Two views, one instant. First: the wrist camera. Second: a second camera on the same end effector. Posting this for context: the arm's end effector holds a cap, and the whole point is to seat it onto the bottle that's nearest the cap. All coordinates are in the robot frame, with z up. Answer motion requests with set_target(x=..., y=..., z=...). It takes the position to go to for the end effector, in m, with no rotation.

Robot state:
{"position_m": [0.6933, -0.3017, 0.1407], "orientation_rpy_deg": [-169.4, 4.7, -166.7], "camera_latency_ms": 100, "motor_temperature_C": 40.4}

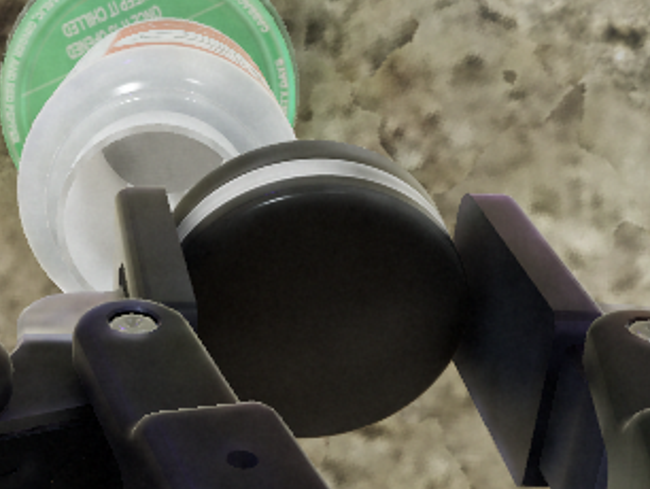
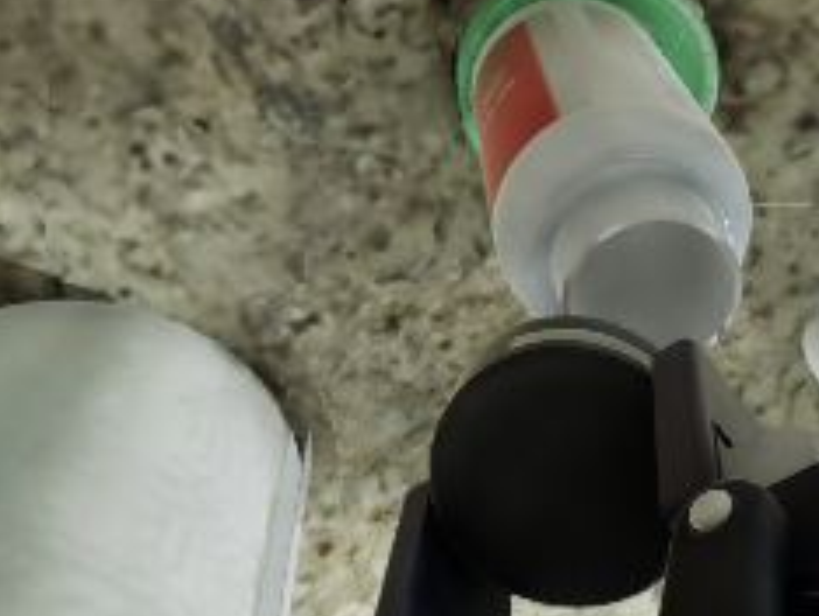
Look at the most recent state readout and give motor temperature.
40.4 C
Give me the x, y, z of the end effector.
[0.6933, -0.3017, 0.1407]
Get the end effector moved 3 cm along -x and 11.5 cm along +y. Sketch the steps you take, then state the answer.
Now at [0.6933, -0.3017, 0.1407]
Move by [-0.0300, 0.1150, 0.0000]
x: 0.6933 - 0.0300 = 0.6633
y: -0.3017 + 0.1150 = -0.1867
z: 0.1407 + 0.0000 = 0.1407
Answer: set_target(x=0.6633, y=-0.1867, z=0.1407)
